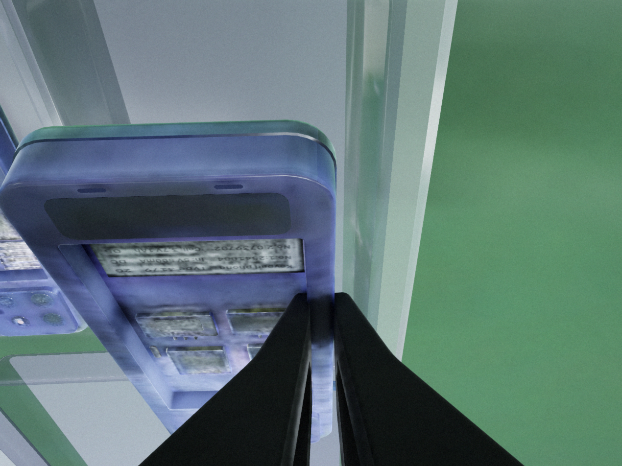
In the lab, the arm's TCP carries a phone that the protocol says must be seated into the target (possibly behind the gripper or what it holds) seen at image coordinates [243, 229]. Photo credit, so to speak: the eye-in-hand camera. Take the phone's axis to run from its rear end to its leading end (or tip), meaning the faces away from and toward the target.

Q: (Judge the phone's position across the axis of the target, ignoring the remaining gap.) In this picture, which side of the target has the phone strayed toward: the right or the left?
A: It has strayed toward the right.

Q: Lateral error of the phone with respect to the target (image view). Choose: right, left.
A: Right

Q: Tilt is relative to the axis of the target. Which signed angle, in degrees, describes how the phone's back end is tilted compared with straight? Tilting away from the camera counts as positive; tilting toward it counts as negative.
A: +8.9°

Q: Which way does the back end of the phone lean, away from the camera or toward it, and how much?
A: Away from the camera, 8.9 degrees.

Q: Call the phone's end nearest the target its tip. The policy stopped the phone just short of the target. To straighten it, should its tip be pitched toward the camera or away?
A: Its tip should be pitched away from the camera.

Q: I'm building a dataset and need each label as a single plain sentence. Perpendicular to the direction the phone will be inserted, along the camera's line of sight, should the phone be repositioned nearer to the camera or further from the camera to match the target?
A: It should be repositioned further from the camera.
